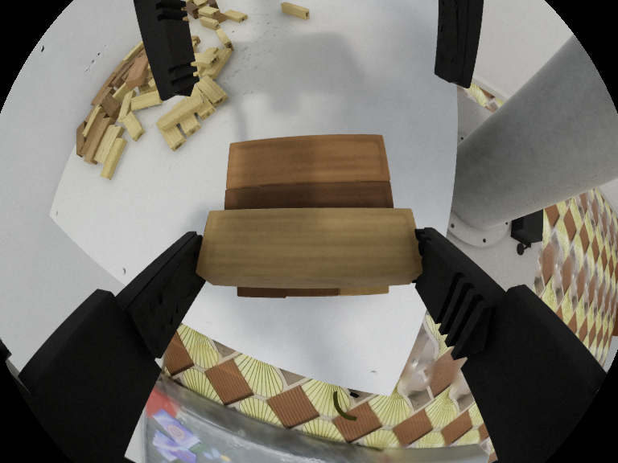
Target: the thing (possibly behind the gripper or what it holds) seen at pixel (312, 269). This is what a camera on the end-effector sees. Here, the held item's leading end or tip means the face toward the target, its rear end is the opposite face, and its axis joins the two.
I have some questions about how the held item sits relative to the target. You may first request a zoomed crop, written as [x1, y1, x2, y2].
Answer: [170, 160, 430, 420]
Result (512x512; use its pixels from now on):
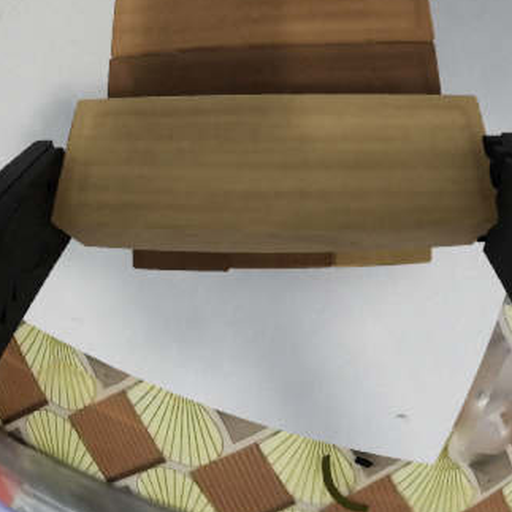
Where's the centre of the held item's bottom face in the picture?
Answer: (276, 190)
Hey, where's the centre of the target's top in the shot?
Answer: (280, 215)
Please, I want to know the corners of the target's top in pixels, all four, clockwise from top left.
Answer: (226, 163), (331, 160), (335, 267), (229, 270)
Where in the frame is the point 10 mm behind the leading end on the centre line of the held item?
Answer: (275, 165)
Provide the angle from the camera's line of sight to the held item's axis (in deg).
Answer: 22°
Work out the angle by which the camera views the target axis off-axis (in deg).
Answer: 2°
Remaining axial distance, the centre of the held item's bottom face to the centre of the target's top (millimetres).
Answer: Can't tell exactly when looking along the axis: about 16 to 27 mm. A side view would settle it.
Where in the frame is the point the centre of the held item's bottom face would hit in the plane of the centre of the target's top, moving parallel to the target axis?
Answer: (279, 194)
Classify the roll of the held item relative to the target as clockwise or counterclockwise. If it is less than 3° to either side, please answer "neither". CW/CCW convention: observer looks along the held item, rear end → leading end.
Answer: neither
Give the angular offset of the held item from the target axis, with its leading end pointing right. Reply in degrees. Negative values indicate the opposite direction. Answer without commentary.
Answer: -1
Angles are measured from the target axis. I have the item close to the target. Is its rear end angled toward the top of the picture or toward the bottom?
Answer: Top
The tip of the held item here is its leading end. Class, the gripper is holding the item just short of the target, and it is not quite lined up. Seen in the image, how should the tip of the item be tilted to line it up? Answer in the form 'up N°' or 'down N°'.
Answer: up 20°
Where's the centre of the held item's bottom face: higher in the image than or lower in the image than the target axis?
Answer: higher
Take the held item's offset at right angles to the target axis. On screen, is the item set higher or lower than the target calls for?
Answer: higher
